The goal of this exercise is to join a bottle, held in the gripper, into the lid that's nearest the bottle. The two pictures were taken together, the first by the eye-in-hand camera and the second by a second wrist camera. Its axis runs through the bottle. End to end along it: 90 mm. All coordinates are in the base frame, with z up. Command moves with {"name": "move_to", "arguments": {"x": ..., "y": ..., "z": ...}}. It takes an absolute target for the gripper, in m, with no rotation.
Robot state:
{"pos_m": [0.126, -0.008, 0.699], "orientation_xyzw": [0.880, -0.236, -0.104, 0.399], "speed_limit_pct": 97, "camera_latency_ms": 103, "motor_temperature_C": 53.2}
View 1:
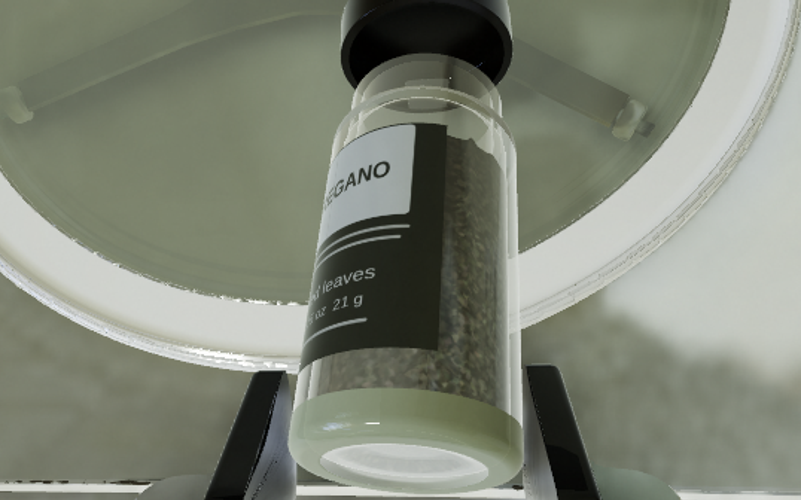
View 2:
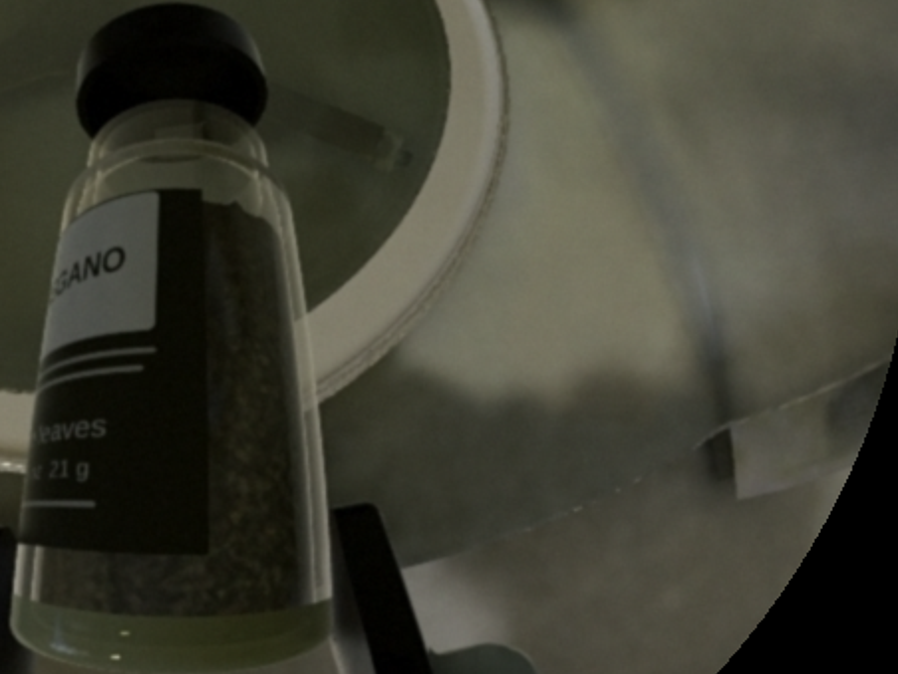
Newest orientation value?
[0.880, -0.236, -0.104, 0.399]
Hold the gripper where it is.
{"name": "move_to", "arguments": {"x": 0.126, "y": -0.008, "z": 0.699}}
